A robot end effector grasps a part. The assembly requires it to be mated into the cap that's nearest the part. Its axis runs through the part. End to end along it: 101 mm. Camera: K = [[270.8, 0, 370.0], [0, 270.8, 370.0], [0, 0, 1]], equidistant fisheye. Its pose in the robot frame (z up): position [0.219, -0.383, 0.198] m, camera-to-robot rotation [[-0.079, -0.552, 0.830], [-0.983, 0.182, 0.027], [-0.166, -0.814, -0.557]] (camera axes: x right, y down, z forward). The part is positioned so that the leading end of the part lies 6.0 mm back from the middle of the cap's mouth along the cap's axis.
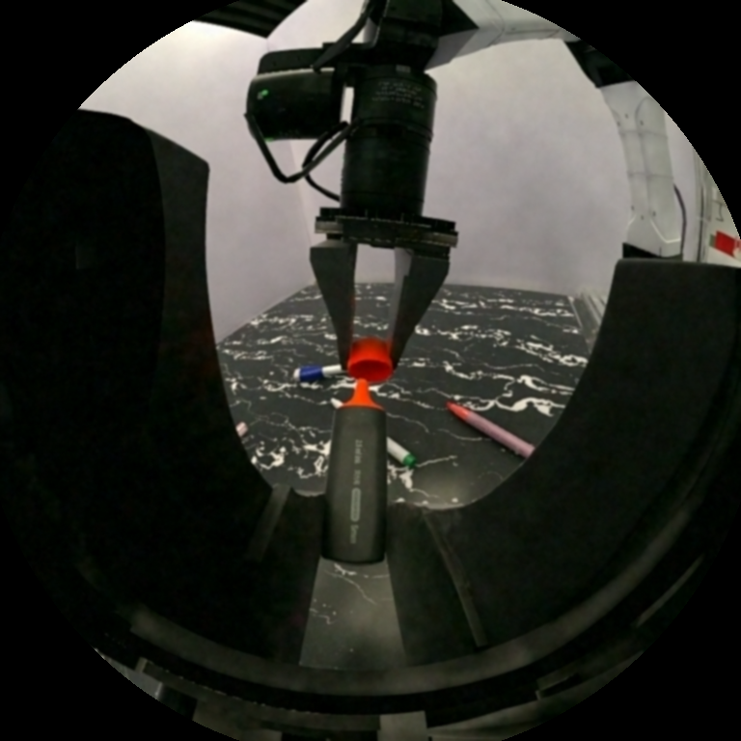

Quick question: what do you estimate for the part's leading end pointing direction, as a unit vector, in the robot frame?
[0.98, -0.12, 0.13]
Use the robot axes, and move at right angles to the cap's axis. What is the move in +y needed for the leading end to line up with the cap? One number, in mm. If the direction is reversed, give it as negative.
-4.5
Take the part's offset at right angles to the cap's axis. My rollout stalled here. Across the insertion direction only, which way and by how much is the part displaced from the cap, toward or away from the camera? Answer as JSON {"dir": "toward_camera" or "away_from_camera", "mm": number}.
{"dir": "away_from_camera", "mm": 1.5}
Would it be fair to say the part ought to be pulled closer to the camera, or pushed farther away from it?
pulled
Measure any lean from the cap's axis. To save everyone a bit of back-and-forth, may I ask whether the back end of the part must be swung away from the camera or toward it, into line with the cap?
Toward
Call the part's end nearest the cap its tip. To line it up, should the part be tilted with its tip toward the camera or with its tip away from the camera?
Tilt it 10° with its tip away from the camera.
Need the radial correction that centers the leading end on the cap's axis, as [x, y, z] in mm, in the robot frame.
[-0.3, -4.5, 0.7]
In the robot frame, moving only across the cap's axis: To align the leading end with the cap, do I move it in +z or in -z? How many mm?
+z, 0.7 mm
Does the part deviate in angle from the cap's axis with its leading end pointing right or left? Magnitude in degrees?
Right, 2°
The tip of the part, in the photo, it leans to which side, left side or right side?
right
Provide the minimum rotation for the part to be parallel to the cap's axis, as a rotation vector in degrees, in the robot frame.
[1, 9, 3]
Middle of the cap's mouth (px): (370, 371)
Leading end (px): (362, 378)
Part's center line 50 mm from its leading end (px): (358, 453)
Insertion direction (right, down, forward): [-0.01, -0.53, 0.85]
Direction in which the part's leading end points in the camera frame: [0.02, -0.67, 0.74]
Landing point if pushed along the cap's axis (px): (362, 373)
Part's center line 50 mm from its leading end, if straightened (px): (361, 442)
